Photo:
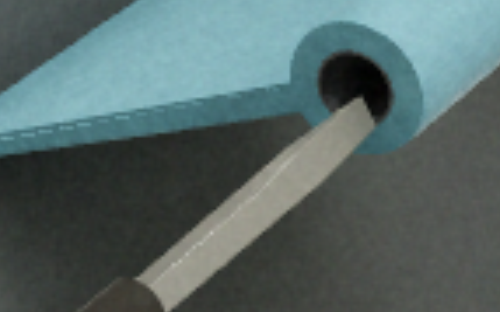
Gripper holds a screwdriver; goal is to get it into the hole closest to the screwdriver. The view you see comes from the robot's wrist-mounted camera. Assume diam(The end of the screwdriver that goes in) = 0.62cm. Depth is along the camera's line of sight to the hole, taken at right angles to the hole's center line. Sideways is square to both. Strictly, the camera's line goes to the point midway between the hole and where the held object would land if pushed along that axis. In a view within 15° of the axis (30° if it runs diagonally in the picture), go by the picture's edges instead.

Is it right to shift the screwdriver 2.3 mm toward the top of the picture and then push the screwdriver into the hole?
No. Tilt the screwdriver's back end 15 degrees nearer to the camera, pivoting on its leading end. Then make that move, and slide it straight in.

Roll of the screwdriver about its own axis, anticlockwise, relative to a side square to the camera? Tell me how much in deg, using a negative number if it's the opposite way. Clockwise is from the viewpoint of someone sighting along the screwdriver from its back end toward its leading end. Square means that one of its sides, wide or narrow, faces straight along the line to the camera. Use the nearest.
-26
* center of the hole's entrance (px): (354, 89)
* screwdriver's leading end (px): (367, 111)
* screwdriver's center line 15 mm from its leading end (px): (251, 210)
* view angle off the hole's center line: 41 degrees
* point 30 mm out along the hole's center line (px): (153, 250)
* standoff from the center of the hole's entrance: 0.8 mm
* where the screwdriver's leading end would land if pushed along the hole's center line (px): (372, 107)
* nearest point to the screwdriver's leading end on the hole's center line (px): (349, 93)
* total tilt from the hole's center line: 15 degrees
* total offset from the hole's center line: 2.3 mm
